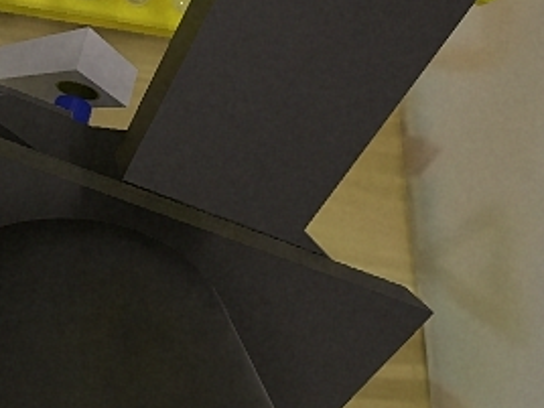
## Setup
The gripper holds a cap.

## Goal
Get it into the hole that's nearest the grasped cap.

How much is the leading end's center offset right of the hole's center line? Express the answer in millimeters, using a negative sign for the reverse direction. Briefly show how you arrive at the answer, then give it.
Leading end at [73, 103], hole at [77, 91]
Gap along the axis ≈ 4.0 mm
Pushed straight in, it lands at [76, 94]
Its miss has a component of 0.4 px left
Scale that way ≈ 2.44 px/mm
Offset = 0.4 / 2.44 = 0.2 mm
=> -0.2

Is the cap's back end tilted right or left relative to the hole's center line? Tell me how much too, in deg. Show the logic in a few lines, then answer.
Leading end at [73, 103]
10 mm back along its center line: [67, 125]
If it were straight, that would be at [67, 125]
The difference has a component of 0.1 px right
At about 2.46 px/mm, that's 0.1 / 2.46 = 0.0 mm
Its back end leans asin(0.0 / 10) = 0° that way
=> 0°

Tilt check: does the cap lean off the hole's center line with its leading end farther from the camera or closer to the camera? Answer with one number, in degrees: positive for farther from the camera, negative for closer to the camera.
+3
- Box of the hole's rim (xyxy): [57, 81, 98, 99]
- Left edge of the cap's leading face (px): [55, 98]
